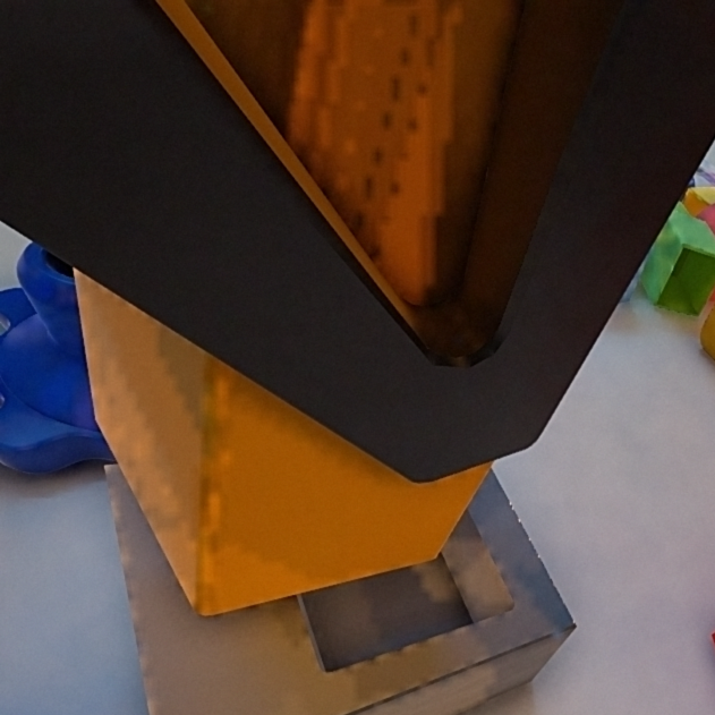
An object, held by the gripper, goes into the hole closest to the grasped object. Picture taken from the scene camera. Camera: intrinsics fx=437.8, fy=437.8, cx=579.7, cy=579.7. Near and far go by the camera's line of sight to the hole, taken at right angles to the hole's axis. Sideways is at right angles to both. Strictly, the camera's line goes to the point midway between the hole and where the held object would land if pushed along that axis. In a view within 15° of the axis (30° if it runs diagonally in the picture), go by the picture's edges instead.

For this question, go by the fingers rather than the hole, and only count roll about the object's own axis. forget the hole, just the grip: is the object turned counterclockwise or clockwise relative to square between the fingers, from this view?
counterclockwise
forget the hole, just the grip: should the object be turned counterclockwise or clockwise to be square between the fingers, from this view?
clockwise
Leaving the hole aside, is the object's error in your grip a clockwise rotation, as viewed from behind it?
No
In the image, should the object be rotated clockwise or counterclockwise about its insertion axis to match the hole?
clockwise
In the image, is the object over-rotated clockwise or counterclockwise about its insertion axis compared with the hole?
counterclockwise
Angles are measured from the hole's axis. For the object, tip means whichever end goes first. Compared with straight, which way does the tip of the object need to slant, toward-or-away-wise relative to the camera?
Away from the camera
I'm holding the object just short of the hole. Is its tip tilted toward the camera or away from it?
Toward the camera.
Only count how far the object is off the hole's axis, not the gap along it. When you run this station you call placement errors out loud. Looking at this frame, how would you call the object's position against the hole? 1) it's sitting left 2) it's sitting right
1
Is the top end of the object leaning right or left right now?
Right
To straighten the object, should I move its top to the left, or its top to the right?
Top to the left
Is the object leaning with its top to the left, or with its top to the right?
Top to the right
